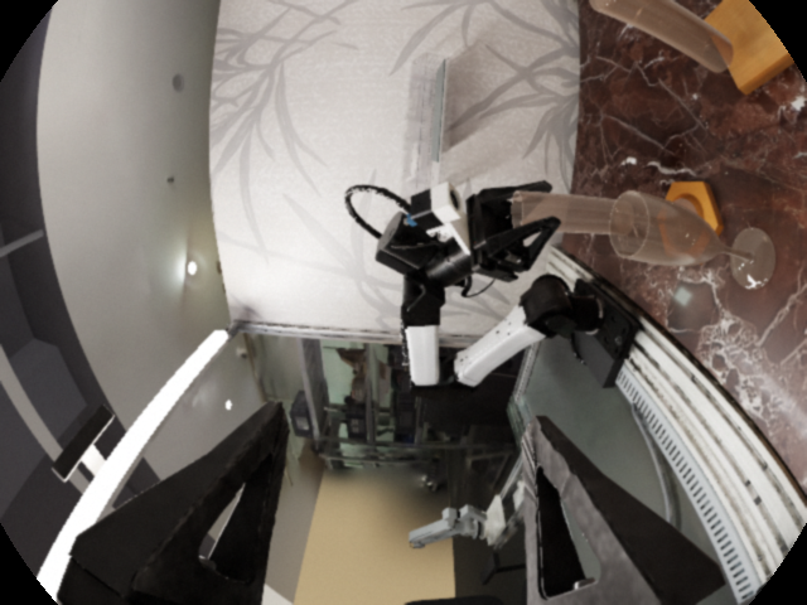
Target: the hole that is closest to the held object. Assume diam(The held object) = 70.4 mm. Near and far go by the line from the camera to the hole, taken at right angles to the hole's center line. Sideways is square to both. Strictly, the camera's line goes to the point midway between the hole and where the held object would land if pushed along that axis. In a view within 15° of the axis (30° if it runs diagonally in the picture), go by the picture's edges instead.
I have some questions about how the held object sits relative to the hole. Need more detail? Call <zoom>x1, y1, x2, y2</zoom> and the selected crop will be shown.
<zoom>500, 80, 780, 360</zoom>
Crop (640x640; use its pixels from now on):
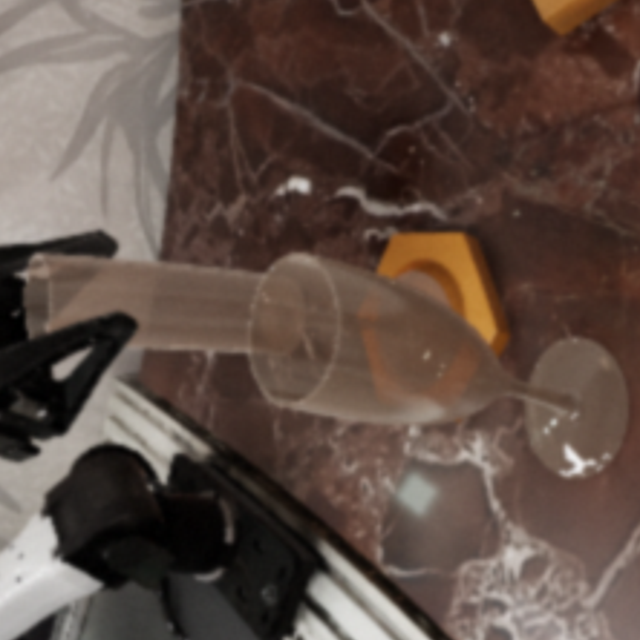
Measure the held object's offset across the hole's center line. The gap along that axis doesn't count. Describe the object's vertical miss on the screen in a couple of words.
Too far down
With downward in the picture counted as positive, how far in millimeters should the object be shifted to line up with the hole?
-7.2 mm
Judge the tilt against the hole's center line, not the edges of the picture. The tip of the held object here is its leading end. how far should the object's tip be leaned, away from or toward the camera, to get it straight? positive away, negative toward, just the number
+2°
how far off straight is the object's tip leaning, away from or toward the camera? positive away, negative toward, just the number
-2°
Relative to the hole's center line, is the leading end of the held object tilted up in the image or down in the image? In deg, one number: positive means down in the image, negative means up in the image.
-5
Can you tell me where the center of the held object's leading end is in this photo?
[414, 331]
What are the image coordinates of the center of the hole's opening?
[420, 320]
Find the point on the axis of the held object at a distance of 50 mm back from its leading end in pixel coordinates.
[356, 323]
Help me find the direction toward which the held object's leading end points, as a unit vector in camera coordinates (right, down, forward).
[1.00, -0.02, -0.08]
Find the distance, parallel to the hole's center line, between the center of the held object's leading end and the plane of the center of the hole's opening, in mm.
Can't tell exactly from this far: roughly 0 to 45 mm. A closer look would help.
